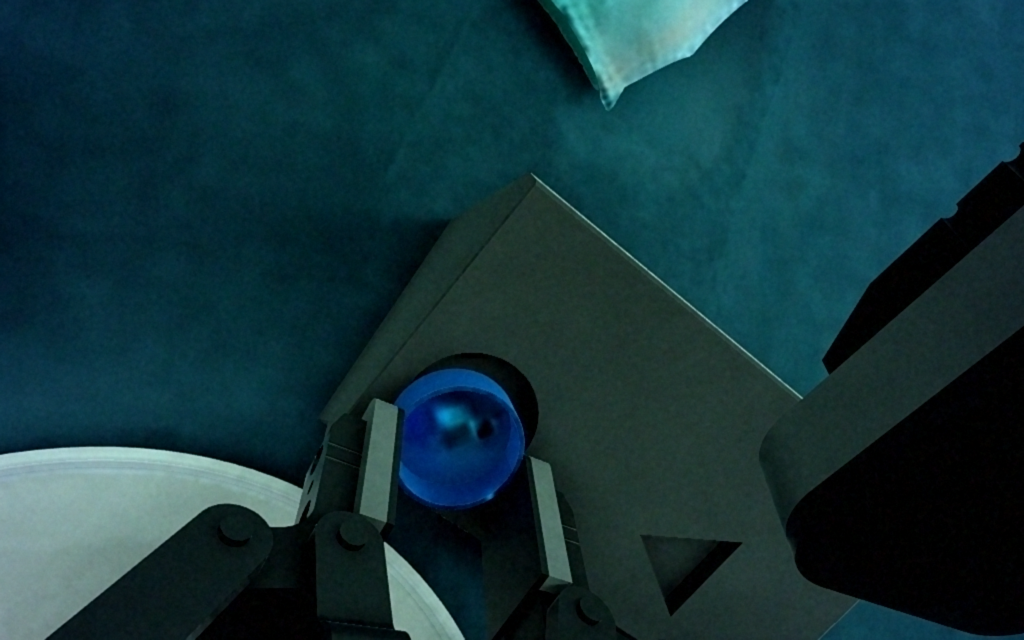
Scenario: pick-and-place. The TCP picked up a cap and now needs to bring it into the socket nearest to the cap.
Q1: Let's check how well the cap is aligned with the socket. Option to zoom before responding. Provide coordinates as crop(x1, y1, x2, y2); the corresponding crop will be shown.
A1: crop(270, 240, 610, 580)
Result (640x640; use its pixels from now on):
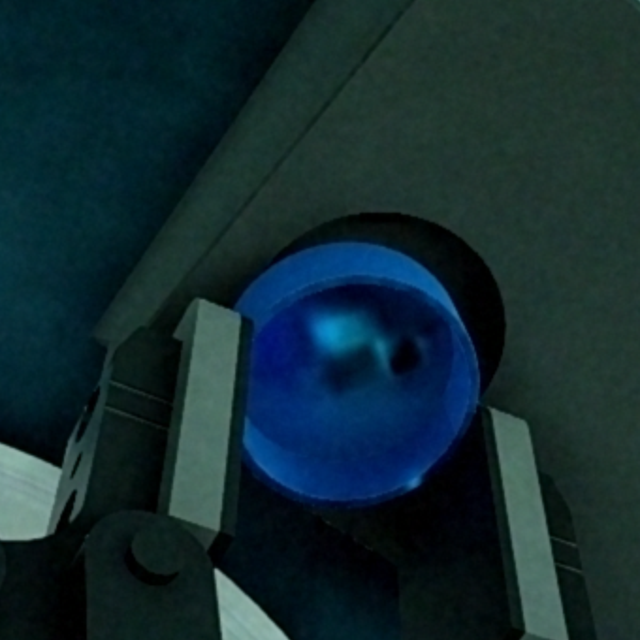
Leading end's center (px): [342, 355]
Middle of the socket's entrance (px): [375, 334]
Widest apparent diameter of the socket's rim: 263 px
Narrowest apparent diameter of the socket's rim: 236 px
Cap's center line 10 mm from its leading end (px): [352, 391]
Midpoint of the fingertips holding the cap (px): [328, 450]
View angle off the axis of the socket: 26°
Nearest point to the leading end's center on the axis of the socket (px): [377, 344]
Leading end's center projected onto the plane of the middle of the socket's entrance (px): [341, 345]
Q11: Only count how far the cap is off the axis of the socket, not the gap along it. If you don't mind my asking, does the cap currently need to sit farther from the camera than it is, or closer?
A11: closer
